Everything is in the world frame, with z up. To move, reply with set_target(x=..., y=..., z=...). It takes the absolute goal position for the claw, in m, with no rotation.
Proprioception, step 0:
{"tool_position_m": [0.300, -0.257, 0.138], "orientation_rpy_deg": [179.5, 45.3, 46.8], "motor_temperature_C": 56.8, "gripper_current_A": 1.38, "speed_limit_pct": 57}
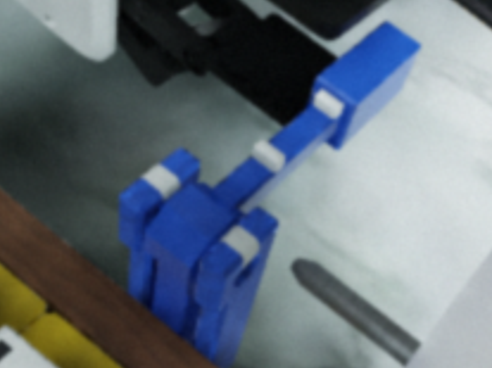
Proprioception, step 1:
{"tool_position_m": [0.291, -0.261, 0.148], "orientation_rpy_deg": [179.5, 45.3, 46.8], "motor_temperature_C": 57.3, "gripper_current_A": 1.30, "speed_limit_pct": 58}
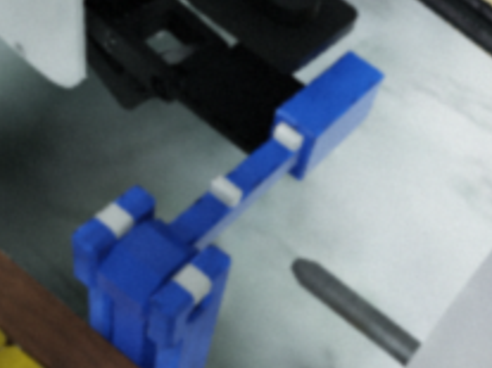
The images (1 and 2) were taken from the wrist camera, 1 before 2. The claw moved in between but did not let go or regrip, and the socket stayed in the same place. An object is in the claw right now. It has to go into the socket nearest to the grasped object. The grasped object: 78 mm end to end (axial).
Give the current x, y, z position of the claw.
[0.291, -0.261, 0.148]
